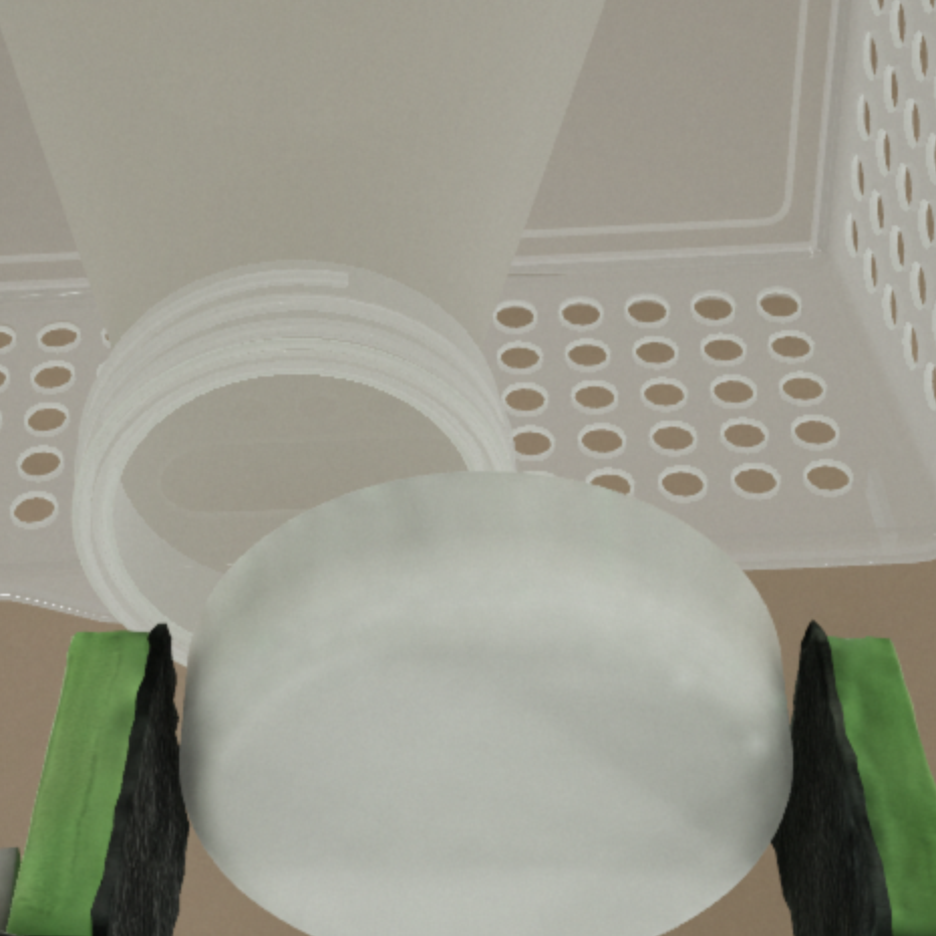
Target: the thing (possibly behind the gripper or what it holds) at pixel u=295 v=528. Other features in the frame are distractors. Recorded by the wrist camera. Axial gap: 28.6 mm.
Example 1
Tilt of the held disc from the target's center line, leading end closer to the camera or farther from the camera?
closer
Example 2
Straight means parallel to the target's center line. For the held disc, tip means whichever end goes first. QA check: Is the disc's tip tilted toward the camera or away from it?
The tip is tilted 6° toward the camera.
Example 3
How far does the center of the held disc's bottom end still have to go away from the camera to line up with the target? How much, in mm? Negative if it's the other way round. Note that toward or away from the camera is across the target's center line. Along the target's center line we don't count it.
5.2
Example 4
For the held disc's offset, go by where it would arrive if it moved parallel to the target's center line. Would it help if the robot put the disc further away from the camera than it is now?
Yes
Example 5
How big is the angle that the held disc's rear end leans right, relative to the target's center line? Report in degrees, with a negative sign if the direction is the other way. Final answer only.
-3
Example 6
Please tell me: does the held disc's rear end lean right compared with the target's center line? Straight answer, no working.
no
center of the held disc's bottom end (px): (483, 677)
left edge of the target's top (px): (67, 539)
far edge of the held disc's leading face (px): (485, 856)
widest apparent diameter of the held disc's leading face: 592 px
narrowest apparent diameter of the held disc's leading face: 389 px
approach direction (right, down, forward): [-0.04, -0.58, 0.81]
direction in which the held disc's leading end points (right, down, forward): [0.01, -0.66, 0.75]
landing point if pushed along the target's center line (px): (464, 480)
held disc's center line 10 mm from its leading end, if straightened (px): (491, 758)
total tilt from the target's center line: 7°
